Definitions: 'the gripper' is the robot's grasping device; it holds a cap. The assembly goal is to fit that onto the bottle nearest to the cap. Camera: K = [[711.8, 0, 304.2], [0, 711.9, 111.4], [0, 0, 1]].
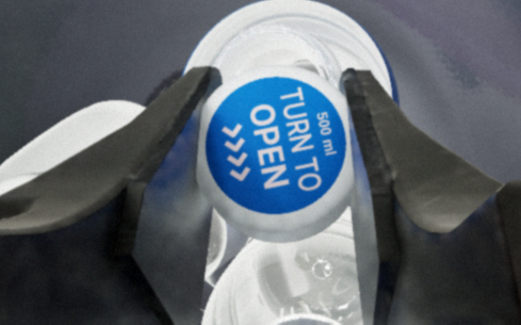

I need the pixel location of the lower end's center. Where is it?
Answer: [281, 162]
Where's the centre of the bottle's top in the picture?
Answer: [269, 84]
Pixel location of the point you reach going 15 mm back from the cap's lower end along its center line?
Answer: [276, 145]
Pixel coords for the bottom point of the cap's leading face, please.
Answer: [280, 243]
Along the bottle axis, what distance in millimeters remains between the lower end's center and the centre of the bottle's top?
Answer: Unclear from nearly end-on: about 0 to 13 mm. A look from the side would settle it.
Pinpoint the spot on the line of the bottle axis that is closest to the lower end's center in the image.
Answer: [266, 80]
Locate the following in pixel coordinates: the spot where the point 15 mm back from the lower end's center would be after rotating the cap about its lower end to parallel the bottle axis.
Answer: [273, 162]
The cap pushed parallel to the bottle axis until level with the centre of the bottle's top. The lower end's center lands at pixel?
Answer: [284, 162]
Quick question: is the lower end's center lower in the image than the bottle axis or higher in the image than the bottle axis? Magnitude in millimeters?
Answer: lower, 16.1 mm
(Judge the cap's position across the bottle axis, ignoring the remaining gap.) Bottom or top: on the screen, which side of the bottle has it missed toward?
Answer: bottom
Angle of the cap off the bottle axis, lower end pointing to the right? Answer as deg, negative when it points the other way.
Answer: -1
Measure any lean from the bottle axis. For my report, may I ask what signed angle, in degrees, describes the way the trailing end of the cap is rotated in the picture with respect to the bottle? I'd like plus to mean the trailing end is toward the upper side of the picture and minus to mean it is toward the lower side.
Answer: +12°
